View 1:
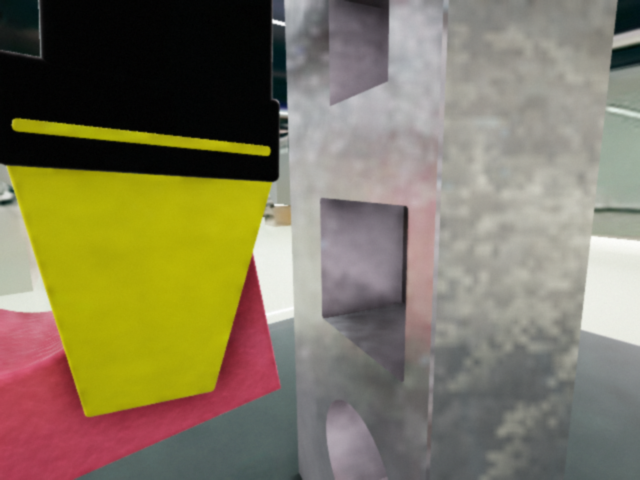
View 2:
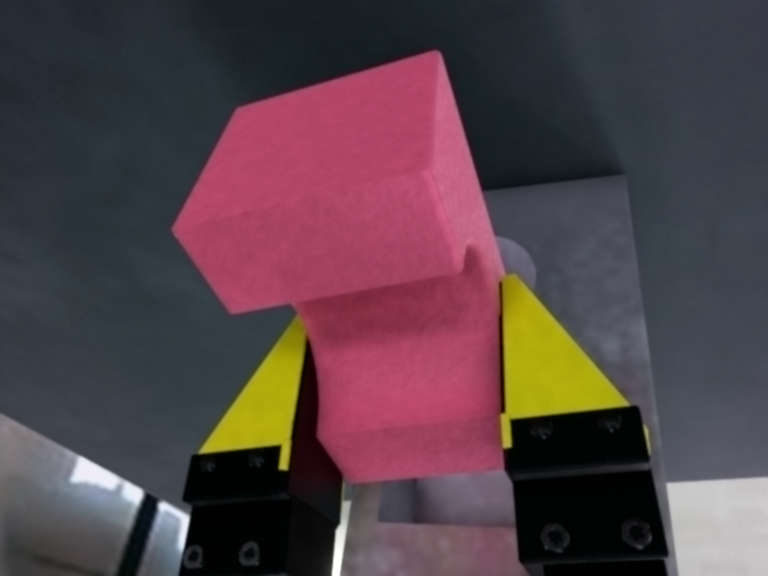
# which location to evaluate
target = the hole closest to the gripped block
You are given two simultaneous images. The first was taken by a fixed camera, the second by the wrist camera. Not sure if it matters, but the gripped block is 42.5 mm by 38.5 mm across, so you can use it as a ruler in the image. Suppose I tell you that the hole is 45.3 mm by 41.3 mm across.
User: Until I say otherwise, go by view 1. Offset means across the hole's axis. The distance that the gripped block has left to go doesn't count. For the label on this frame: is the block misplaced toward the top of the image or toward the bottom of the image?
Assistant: Top

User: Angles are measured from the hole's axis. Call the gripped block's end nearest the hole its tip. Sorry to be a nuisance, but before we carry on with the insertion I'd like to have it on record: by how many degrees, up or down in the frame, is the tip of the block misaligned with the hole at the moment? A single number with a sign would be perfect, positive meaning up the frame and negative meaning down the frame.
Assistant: +8°

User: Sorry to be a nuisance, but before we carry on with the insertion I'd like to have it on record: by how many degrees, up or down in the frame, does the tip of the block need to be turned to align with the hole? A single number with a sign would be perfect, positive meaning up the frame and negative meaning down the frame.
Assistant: -8°
